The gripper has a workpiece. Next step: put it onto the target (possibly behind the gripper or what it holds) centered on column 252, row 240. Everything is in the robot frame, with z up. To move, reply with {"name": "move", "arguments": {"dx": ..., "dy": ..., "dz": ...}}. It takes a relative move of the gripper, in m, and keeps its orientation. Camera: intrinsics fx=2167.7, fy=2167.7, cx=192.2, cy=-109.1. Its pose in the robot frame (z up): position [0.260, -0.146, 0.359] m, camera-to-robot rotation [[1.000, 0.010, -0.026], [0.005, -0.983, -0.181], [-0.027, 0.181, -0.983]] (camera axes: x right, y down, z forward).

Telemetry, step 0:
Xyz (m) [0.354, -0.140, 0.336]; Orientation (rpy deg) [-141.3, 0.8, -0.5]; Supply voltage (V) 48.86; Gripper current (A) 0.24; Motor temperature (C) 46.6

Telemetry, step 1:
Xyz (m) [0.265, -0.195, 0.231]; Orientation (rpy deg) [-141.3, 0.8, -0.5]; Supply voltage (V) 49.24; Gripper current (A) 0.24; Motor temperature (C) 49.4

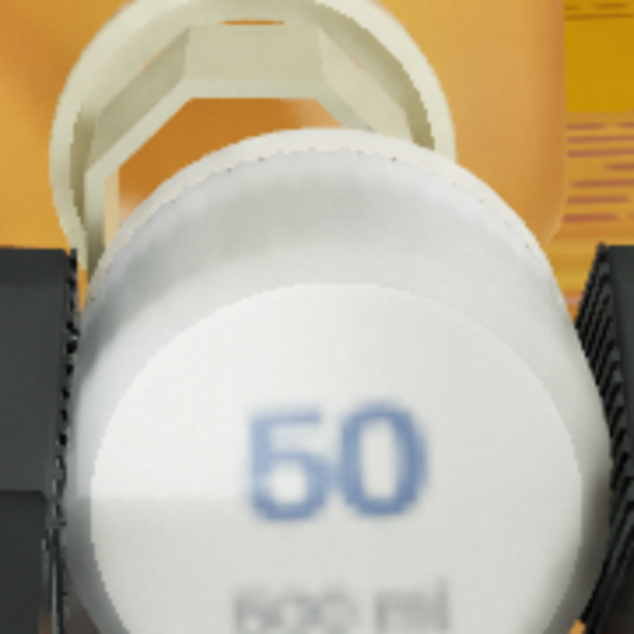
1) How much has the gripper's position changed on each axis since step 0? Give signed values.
[-0.089, -0.055, -0.105]
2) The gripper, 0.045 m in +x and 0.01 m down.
{"name": "move", "arguments": {"dx": 0.045, "dy": 0.000, "dz": -0.010}}
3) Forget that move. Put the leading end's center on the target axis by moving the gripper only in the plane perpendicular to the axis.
{"name": "move", "arguments": {"dx": -0.005, "dy": 0.002, "dz": 0.000}}
